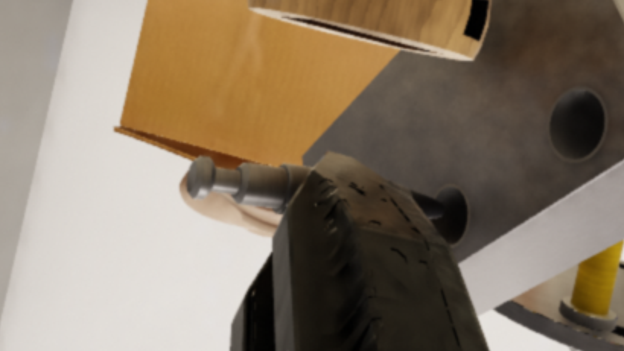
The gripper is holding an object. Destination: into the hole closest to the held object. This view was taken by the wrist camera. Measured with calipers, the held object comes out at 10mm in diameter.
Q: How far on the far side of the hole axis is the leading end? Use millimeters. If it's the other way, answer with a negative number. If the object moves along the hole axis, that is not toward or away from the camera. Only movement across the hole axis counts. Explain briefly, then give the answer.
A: Leading end at (439, 209), hole at (448, 215)
Gap along the axis ≈ 5.4 mm
Pushed straight in, it lands at (458, 211)
Its miss has a component of 8.9 px closer to the camera
Scale that way ≈ 2.7 px/mm
Offset = 8.9 / 2.7 = 3.3 mm
Answer: -3.3
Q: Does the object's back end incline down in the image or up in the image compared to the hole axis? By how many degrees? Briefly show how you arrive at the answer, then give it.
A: Leading end at (439, 209)
50 mm back along its center line: (227, 181)
If it were straight, that would be at (229, 188)
The difference has a component of 6.8 px up in the image
At about 5.39 px/mm, that's 6.8 / 5.39 = 1.3 mm
Its back end leans asin(1.3 / 50) = 1° that way, so its leading end points down in the image
Answer: 1° up
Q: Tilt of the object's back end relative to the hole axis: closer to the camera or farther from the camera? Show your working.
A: Leading end at (439, 209)
50 mm back along its center line: (227, 181)
If it were straight, that would be at (229, 188)
The difference has a component of 3.2 px farther from the camera
At about 1.85 px/mm, that's 3.2 / 1.85 = 1.7 mm
Its back end leans asin(1.7 / 50) = 2° that way, so its leading end points closer to the camera
Answer: farther
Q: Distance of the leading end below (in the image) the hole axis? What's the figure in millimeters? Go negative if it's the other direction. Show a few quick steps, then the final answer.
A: Leading end at (439, 209), hole at (448, 215)
Gap along the axis ≈ 5.4 mm
Pushed straight in, it lands at (458, 211)
Its miss has a component of 5.5 px up in the image
Scale that way ≈ 4.35 px/mm
Offset = 5.5 / 4.35 = 1.3 mm
Answer: -1.3
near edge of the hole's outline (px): (467, 217)
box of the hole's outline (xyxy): [431, 186, 467, 245]
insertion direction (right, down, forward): [0.82, 0.19, 0.53]
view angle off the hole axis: 51°
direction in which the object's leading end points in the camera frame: [0.84, 0.21, 0.50]
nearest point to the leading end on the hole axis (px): (430, 214)
